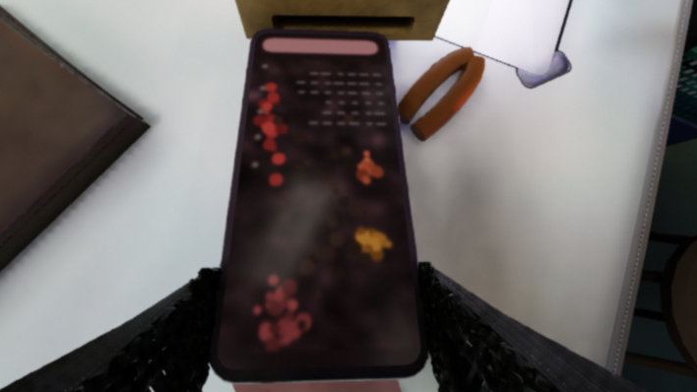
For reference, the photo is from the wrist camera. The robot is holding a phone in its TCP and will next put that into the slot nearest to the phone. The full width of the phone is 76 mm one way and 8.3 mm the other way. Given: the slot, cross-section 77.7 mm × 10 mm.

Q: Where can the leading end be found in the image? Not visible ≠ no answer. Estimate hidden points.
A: [320, 35]
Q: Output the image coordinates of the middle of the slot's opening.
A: [343, 25]
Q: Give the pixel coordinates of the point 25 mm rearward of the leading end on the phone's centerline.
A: [320, 69]
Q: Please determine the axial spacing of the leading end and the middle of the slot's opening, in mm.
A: 2.4
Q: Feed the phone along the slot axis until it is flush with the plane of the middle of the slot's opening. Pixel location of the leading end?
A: [320, 32]
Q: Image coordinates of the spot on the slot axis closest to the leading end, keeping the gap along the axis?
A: [343, 28]
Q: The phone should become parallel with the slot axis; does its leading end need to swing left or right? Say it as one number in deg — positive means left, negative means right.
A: 0
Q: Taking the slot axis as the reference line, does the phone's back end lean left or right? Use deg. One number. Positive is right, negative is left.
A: 0
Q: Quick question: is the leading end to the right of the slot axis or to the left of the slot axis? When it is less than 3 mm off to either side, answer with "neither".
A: left
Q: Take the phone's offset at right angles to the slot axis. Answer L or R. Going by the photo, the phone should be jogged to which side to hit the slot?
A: R
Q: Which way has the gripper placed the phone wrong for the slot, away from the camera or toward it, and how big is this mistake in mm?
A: Away from the camera, 3.6 mm.
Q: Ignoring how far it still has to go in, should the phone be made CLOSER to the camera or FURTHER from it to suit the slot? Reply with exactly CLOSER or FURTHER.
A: CLOSER
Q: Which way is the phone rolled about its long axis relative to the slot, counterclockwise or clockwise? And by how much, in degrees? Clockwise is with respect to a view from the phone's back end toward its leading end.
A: 1 degree clockwise
